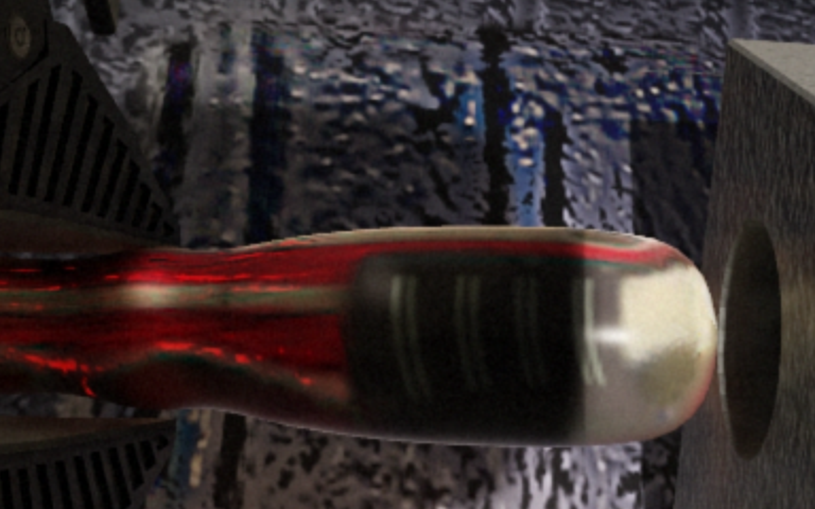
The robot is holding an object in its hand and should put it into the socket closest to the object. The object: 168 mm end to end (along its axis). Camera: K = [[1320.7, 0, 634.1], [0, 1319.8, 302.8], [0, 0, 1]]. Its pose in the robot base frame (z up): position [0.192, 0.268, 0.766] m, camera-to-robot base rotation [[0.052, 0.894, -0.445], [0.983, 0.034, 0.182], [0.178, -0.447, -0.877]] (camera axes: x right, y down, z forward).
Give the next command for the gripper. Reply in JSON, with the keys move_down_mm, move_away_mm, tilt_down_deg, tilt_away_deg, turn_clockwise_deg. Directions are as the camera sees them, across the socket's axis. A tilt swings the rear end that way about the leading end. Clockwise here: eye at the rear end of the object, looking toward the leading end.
{"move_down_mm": -0.4, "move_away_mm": -13.2, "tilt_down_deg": -1, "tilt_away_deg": -13, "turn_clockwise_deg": 0}
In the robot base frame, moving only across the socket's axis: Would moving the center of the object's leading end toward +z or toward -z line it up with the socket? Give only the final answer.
+z
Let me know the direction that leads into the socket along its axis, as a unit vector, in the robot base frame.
[0.00, 1.00, 0.00]
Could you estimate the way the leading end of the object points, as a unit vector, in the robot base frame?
[0.08, 0.98, 0.20]
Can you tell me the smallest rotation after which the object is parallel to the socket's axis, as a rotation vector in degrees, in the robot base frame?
[-12, 0, 5]
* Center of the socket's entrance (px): (747, 338)
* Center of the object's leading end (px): (717, 340)
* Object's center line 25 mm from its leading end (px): (545, 338)
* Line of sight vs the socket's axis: 75 degrees
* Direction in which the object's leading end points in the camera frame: [1.00, 0.02, -0.04]
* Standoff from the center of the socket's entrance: 1 mm
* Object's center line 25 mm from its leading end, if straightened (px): (545, 335)
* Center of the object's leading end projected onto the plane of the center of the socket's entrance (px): (722, 340)
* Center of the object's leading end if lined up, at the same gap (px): (741, 338)
